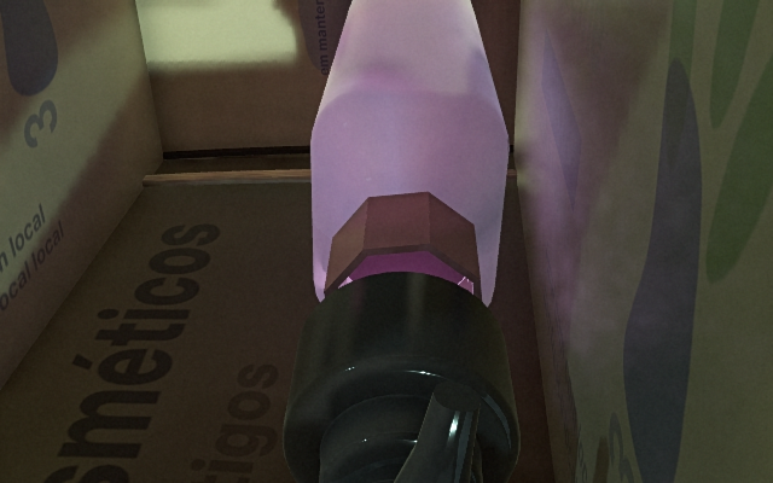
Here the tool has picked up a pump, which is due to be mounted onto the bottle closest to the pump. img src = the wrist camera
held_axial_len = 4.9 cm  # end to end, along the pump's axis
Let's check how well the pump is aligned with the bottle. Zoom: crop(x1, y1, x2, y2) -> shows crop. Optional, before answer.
crop(220, 113, 590, 483)
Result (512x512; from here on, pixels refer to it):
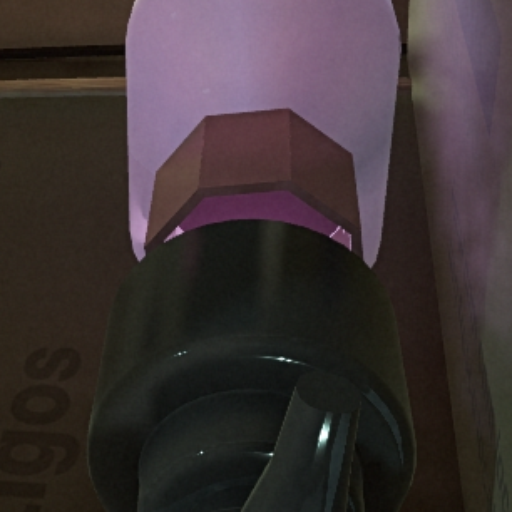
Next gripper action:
Move the pump 0.17 cm towards the camera. Then slide it straight on.
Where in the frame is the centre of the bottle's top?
[256, 276]
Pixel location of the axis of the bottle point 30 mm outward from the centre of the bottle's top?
[254, 438]
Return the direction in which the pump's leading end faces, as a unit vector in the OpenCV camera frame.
[0.02, -0.51, 0.86]
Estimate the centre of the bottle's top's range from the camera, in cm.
15.5 cm
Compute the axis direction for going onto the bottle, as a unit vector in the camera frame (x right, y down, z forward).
[0.02, -0.51, 0.86]
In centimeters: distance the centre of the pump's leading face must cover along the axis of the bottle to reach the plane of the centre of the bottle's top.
1.11 cm
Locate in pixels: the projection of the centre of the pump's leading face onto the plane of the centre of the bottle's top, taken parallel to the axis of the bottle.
[252, 287]
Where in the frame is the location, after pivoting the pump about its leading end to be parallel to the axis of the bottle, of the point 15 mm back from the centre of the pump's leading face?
[250, 425]
